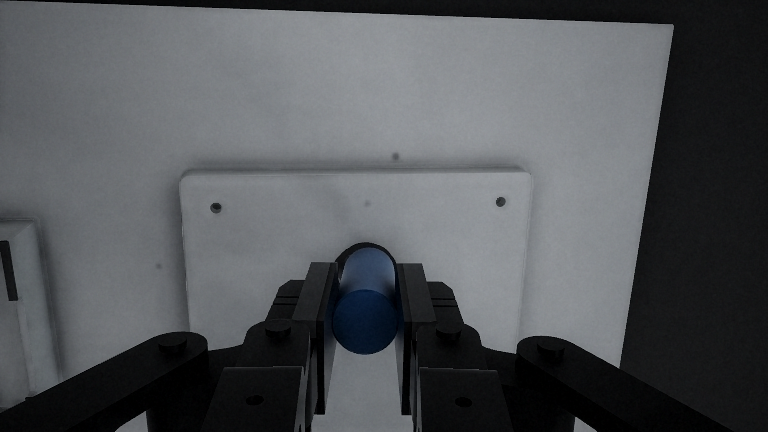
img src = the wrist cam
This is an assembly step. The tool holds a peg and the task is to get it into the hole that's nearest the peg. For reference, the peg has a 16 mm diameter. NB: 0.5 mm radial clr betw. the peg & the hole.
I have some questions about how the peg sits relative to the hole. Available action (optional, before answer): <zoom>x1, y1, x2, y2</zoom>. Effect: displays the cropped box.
<zoom>300, 190, 500, 390</zoom>
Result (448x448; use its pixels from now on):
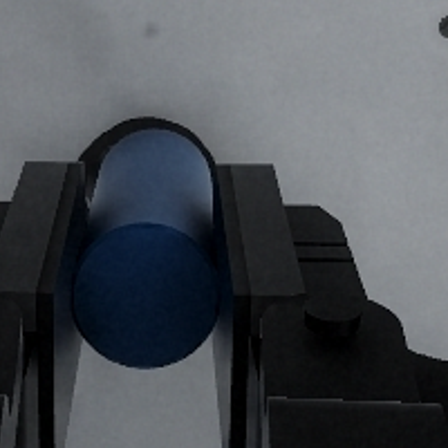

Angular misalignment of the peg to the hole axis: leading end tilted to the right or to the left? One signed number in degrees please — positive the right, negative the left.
6

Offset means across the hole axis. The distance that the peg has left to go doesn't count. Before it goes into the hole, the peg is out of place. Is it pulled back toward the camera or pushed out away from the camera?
Pulled back

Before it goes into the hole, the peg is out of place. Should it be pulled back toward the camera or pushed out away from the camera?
Pushed out

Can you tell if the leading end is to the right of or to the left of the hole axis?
right

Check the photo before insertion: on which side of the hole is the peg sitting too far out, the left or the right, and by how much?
The right, 1.7 mm

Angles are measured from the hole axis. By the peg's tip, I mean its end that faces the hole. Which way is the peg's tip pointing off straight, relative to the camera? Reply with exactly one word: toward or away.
away

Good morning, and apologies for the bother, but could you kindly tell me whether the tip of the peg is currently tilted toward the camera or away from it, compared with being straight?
Away

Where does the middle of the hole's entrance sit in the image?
[144, 189]

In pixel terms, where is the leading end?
[154, 183]

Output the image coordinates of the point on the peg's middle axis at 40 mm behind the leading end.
[147, 269]

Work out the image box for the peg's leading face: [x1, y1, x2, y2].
[98, 128, 211, 237]

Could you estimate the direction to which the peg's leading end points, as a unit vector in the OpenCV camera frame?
[0.00, -0.15, 0.99]

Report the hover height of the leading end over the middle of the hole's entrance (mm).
5.2 mm

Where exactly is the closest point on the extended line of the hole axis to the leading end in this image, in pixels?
[149, 203]

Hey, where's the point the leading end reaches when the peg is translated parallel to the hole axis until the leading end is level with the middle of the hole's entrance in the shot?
[149, 169]
